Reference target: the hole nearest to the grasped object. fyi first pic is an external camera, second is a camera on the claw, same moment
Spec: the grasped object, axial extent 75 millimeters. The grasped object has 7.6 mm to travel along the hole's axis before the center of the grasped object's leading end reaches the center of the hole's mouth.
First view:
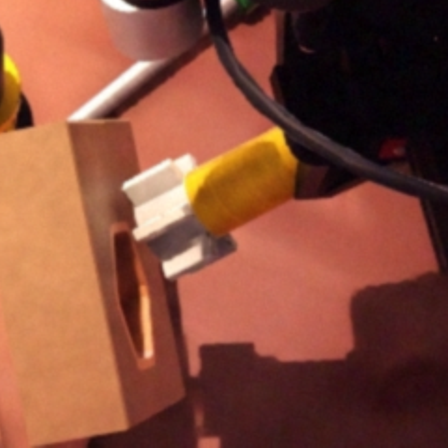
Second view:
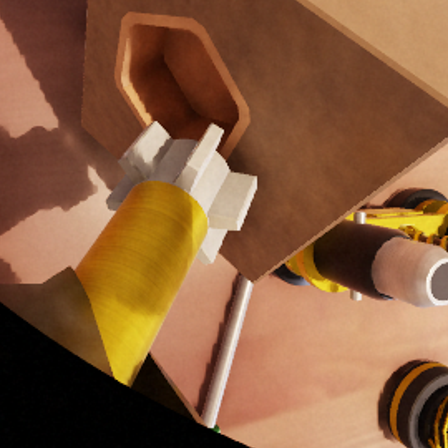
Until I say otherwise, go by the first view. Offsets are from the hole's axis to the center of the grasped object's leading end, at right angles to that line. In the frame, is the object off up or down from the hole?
up
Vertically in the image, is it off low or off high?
High
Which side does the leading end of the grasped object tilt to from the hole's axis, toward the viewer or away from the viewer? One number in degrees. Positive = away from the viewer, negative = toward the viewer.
12.5
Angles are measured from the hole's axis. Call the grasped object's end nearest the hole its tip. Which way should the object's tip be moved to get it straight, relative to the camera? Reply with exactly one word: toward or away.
toward
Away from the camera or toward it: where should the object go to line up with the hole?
Toward it
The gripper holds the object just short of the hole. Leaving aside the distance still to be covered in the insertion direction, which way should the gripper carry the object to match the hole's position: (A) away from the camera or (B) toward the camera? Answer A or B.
B
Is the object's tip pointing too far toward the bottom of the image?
Yes
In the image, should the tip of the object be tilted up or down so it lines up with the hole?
up
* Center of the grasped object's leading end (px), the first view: (153, 231)
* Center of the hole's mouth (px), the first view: (133, 295)
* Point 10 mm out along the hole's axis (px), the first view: (167, 288)
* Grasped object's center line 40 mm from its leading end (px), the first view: (271, 169)
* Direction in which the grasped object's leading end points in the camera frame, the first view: [-0.79, 0.44, 0.42]
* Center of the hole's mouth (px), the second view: (173, 96)
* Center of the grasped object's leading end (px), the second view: (192, 172)
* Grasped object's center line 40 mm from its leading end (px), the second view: (122, 289)
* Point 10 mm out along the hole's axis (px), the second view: (147, 114)
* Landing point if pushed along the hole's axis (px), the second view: (210, 156)
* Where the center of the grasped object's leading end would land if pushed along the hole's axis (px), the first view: (128, 236)
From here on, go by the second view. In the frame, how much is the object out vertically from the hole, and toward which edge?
18.6 mm, toward the bottom edge
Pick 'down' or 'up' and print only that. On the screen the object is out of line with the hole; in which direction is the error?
down
